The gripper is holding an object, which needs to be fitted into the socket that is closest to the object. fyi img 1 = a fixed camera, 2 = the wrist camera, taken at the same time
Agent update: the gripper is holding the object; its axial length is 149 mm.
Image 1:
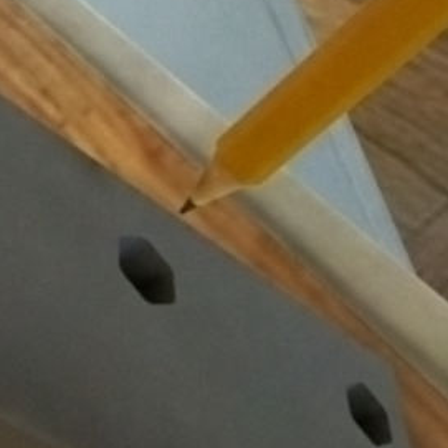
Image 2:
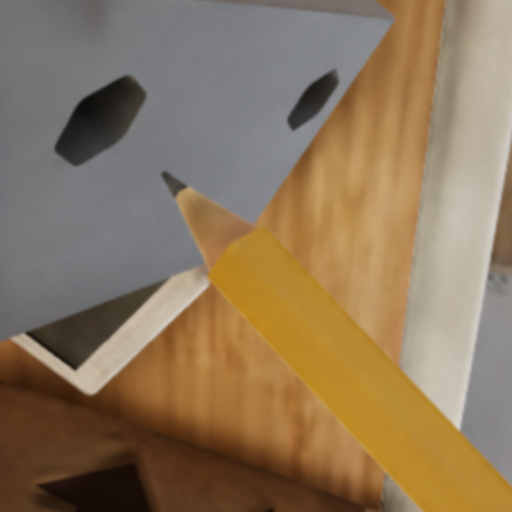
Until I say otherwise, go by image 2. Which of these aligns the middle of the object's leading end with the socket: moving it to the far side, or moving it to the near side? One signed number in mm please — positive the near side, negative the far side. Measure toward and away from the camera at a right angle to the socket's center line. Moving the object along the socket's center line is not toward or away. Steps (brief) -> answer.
Image 2: leading end at (163, 172), socket at (102, 121)
Image 1: leading end at (181, 212), socket at (147, 270)
Let g be the gap along the axis, d the offset away from image 2's camera, and s the offset downward in image 2
s ≈ -0.2 mm
In image 2 it looks 7.2 mm out along the axis: 0.9 g + 0.43 d = 7.2
In image 1 it looks -3.9 mm across the axis (down is positive): 0.98 d + 0.2 s = -3.9
Solving: g = 9.9 mm, d = -3.9 mm
Answer: -3.9
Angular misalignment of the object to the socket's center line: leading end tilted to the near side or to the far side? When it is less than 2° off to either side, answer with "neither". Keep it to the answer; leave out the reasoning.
far side
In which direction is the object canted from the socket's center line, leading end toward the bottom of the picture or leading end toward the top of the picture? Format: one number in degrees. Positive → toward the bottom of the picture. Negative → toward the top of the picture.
-5
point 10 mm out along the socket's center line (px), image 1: (199, 235)
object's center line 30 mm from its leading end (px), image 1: (341, 70)
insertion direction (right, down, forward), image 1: [-0.65, 0.49, 0.58]
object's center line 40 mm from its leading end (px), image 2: (442, 472)
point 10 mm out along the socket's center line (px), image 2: (173, 185)
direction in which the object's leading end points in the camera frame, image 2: [-0.68, -0.71, 0.17]
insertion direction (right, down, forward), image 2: [-0.75, -0.66, 0.05]
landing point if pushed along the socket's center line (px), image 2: (89, 107)
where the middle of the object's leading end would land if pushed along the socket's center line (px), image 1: (129, 248)
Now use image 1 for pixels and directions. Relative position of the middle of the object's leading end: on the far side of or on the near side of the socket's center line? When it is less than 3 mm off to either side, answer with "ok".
ok
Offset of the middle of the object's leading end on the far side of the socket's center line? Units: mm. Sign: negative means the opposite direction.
-0.5
